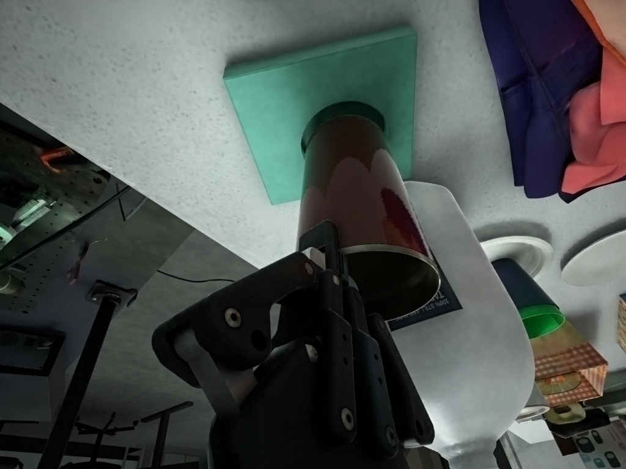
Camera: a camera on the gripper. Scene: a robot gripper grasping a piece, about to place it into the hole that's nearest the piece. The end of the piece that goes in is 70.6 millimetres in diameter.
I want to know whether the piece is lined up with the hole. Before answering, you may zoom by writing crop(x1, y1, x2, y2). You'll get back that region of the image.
crop(180, 10, 500, 330)
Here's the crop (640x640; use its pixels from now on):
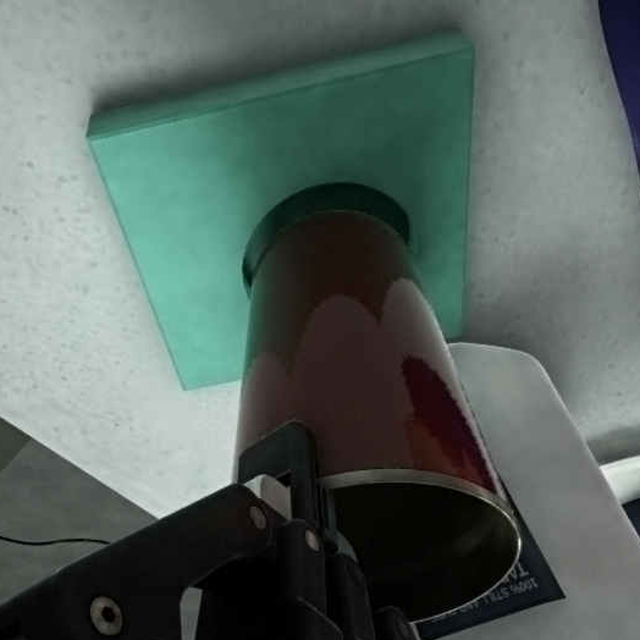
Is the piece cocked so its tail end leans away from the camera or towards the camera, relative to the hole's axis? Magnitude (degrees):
1 degree away
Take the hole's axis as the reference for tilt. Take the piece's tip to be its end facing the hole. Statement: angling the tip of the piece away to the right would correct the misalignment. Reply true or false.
false
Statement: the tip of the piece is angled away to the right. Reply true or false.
true
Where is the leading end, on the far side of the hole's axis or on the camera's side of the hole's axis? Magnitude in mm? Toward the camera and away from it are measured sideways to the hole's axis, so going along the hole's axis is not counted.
3.3 mm to the far side
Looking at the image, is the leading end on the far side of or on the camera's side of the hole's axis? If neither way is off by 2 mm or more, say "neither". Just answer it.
far side
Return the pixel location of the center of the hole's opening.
[330, 267]
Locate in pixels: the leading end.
[331, 280]
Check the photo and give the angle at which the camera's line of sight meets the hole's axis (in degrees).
34
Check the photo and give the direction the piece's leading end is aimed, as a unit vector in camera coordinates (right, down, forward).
[-0.02, -0.77, 0.63]
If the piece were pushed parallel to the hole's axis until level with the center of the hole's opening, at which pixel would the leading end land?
[330, 274]
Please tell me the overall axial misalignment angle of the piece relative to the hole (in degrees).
5
